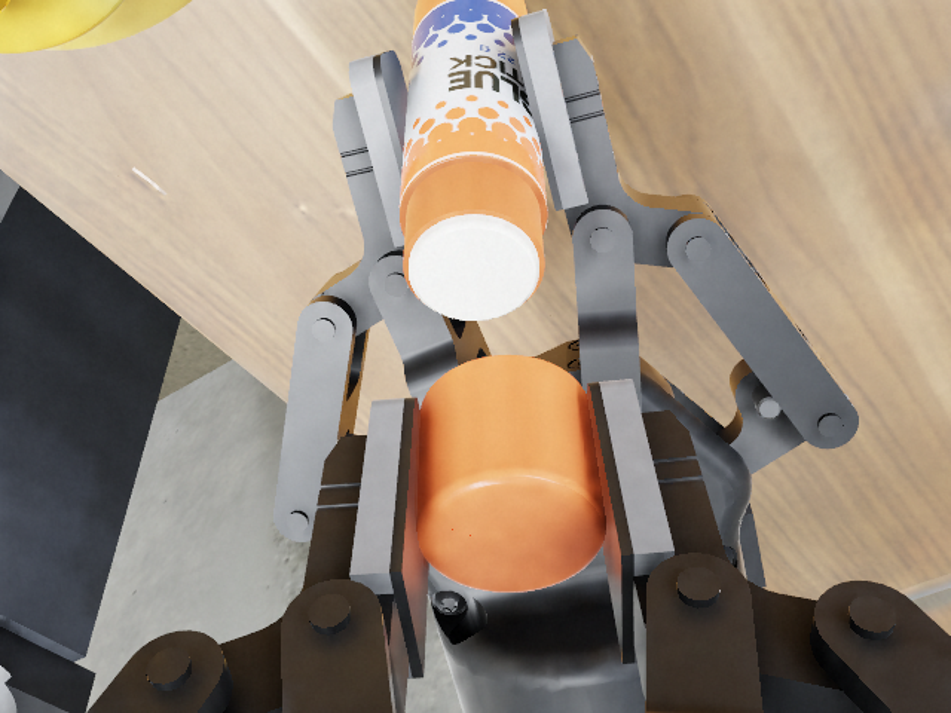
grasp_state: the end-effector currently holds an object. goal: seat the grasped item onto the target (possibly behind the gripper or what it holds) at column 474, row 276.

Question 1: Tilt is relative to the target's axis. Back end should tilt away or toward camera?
away
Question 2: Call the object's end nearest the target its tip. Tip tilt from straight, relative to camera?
2.9° away from the camera.
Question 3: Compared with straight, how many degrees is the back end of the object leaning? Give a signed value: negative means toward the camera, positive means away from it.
-2.9°
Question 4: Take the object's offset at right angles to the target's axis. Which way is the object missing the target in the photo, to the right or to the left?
It's missing it to the right.
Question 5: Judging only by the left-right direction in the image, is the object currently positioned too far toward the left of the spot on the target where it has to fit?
No
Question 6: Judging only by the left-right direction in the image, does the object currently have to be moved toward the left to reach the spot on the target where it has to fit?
Yes
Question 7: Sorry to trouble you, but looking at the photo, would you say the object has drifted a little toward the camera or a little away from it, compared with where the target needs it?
away
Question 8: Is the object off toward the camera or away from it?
away
